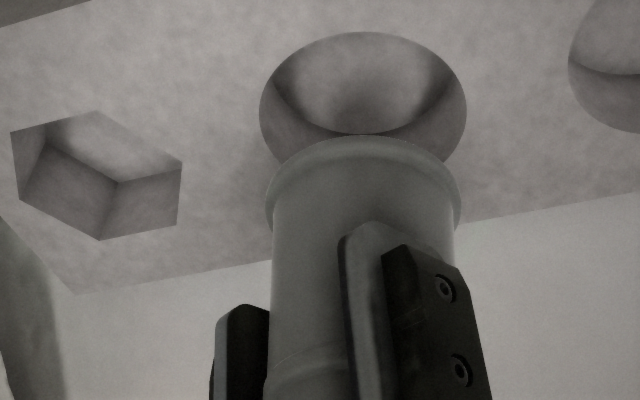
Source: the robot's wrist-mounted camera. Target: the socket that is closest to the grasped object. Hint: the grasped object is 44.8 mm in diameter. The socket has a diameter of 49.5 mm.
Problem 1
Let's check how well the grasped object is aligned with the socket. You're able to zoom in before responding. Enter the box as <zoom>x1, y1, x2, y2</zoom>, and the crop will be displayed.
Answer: <zoom>160, 0, 540, 380</zoom>
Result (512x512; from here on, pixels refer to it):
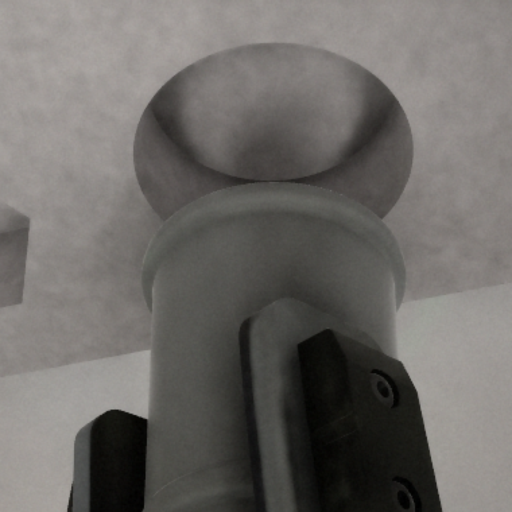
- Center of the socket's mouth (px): [272, 163]
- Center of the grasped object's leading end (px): [272, 274]
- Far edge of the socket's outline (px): [273, 261]
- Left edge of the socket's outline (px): [133, 165]
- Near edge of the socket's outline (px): [271, 42]
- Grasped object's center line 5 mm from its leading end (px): [273, 296]
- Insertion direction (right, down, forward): [0.03, -0.72, 0.70]
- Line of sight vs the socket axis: 39.5°
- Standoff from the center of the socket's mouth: 18.0 mm
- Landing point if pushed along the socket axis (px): [272, 204]
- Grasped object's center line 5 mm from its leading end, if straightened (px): [273, 296]
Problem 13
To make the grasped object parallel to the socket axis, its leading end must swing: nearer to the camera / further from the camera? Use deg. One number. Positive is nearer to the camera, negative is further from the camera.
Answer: -0.6
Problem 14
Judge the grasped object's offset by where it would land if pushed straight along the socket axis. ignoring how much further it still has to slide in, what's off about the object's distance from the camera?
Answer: it's too far
